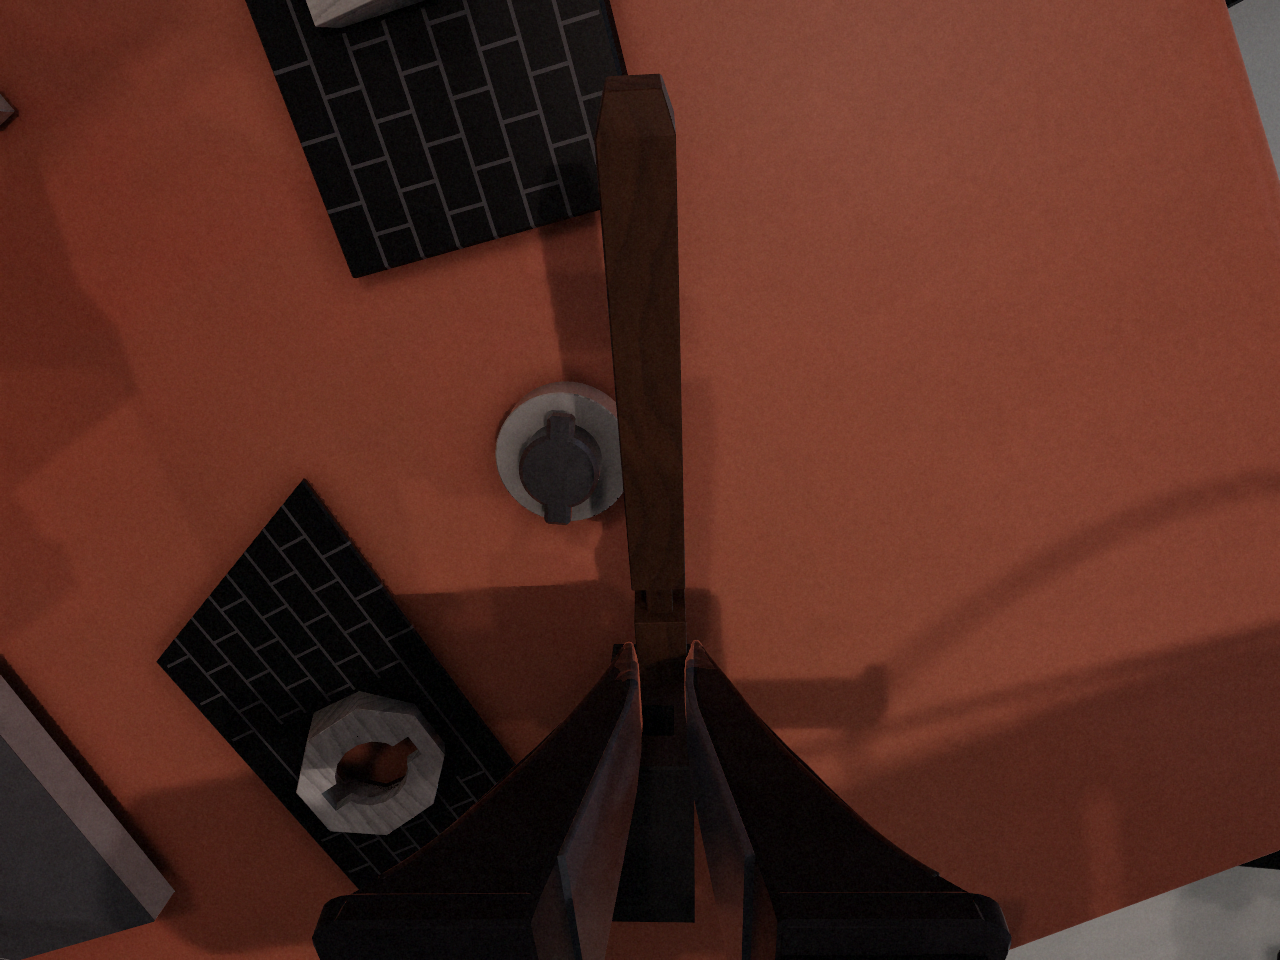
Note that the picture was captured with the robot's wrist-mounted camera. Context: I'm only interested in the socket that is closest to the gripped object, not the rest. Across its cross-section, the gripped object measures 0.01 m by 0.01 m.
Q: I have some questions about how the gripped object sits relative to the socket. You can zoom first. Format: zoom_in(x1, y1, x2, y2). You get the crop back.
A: zoom_in(380, 390, 840, 850)
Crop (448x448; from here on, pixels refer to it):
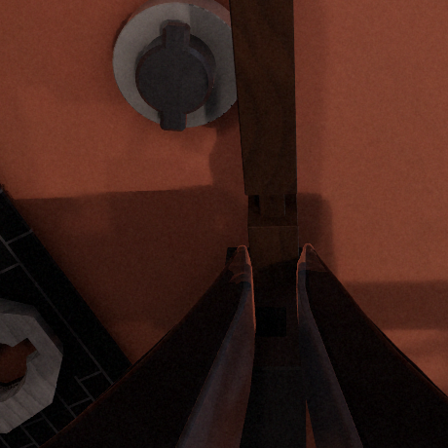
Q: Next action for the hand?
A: Swing the gripped object's tail end 18° away from the camera, pivoting on its leading end. Move the gripped object 3.1 mm left and 9.3 mm away from the camera. Then guide it straight in.
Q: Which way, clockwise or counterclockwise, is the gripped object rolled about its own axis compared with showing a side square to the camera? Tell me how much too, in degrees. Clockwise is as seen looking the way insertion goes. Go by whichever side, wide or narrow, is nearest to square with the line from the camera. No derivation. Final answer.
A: clockwise, 2°
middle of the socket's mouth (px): (263, 321)
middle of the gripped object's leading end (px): (275, 267)
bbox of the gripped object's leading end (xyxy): [252, 249, 299, 287]
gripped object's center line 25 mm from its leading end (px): (271, 189)
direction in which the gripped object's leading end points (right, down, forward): [0.05, 0.77, 0.64]
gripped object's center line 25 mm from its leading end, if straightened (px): (273, 165)
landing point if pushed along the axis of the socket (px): (277, 347)
